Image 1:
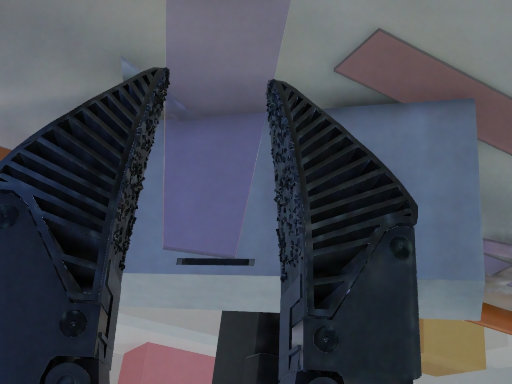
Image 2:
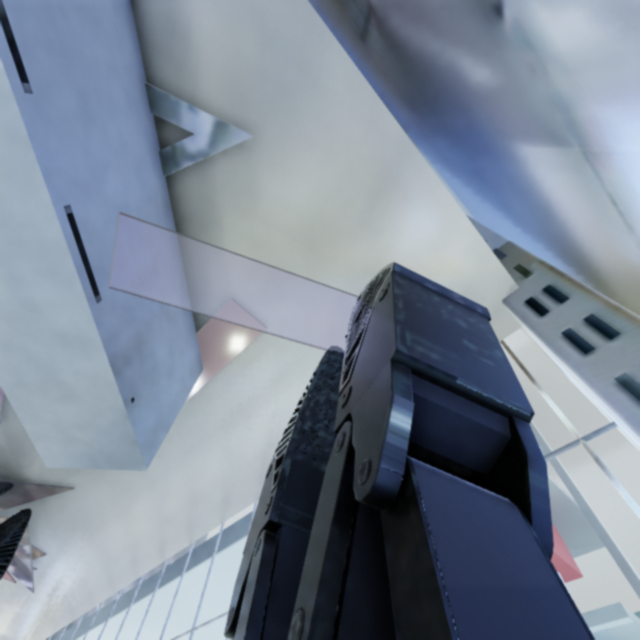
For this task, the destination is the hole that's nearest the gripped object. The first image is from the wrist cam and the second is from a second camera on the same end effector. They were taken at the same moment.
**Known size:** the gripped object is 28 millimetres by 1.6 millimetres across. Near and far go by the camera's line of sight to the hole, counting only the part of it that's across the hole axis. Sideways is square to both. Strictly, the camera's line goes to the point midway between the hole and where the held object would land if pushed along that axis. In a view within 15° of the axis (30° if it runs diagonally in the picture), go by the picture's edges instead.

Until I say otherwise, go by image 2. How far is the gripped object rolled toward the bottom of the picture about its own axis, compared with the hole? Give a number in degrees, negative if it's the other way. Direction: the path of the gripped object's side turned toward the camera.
+3

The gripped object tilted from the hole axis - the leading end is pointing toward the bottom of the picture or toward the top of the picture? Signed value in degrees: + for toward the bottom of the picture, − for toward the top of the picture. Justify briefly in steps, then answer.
Leading end at (114, 252)
50 mm back along its center line: (258, 298)
If it were straight, that would be at (263, 254)
The difference has a component of 46.3 px toward the bottom of the picture
At about 2.85 px/mm, that's 46.3 / 2.85 = 16.2 mm
Its back end leans asin(16.2 / 50) = 19° that way, so its leading end points toward the top of the picture
=> -19

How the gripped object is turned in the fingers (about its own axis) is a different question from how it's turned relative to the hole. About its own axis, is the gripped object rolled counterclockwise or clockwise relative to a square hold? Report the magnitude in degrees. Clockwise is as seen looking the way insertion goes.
clockwise, 4 degrees

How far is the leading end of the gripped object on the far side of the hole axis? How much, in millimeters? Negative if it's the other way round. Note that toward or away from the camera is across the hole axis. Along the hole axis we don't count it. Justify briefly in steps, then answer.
Image 2: leading end at (114, 252), hole at (84, 257)
Image 1: leading end at (199, 252), hole at (214, 261)
Let g be the gap along the axis, d the offset away from image 2's camera, and s the offset downward in image 2
s ≈ -1.8 mm
In image 2 it looks 8.4 mm out along the axis: 0.81 g + 0.59 d = 8.4
In image 1 it looks -2.0 mm across the axis (right is positive): 0.91 d + 0.4 s = -2.0
Solving: g = 11.4 mm, d = -1.4 mm
=> -1.4

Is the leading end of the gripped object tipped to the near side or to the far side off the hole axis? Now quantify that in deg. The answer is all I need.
near side, 17 degrees

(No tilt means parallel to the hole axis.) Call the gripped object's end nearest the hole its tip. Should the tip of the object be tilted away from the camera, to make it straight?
Yes
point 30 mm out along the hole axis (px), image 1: (186, 230)
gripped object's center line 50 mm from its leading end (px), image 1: (208, 175)
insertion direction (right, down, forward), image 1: [0.29, 0.47, 0.84]
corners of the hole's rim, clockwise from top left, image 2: (66, 213), (72, 212), (99, 294), (95, 297)
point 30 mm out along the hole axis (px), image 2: (171, 258)
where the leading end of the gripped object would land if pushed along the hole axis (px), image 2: (80, 251)
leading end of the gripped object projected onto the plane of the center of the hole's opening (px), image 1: (209, 263)

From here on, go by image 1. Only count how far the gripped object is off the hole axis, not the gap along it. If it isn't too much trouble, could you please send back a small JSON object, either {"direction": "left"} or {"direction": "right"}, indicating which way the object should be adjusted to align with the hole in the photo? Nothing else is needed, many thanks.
{"direction": "right"}

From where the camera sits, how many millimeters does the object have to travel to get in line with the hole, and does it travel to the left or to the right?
2.0 mm, to the right
